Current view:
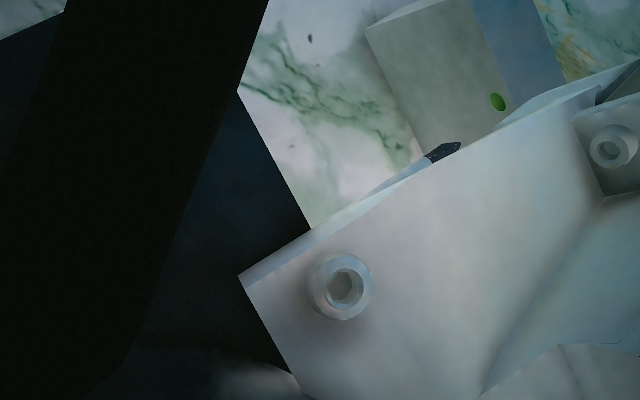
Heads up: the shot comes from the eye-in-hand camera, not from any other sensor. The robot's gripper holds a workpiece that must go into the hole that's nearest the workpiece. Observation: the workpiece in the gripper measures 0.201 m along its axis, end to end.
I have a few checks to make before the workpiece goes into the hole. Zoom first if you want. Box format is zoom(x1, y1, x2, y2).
zoom(370, 30, 560, 220)
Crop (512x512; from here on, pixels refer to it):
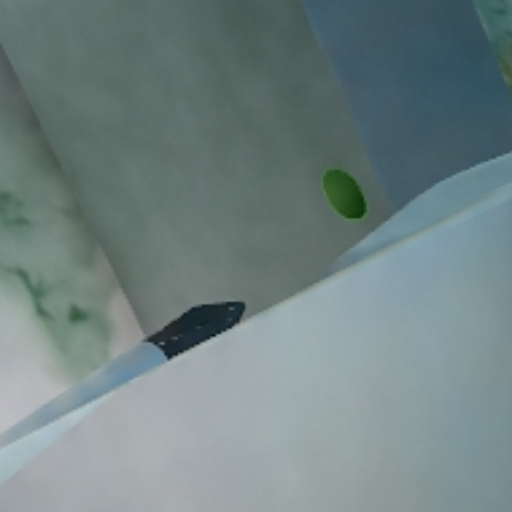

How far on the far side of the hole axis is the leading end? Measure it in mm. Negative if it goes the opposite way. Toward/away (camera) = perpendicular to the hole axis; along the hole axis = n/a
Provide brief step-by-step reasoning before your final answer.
Leading end at x=242, y=305, hole at x=344, y=194
Gap along the axis ≈ 19.6 mm
Pushed straight in, it lands at x=366, y=221
Its miss has a component of 3.0 px nearer to the camera
Scale that way ≈ 4.84 px/mm
Offset = 3.0 / 4.84 = 0.6 mm
So: -0.6

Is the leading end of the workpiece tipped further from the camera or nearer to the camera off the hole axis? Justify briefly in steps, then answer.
Leading end at x=242, y=305
10 mm back along its center line: x=183, y=344
If it were straight, that would be at x=177, y=349
The difference has a component of 7.2 px nearer to the camera
At about 3.95 px/mm, that's 7.2 / 3.95 = 1.8 mm
Its tail end leans asin(1.8 / 10) = 10° that way, so its leading end points further from the camera
So: further
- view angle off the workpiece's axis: 51 degrees
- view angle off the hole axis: 57 degrees
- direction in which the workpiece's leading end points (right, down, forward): [0.76, -0.48, 0.43]
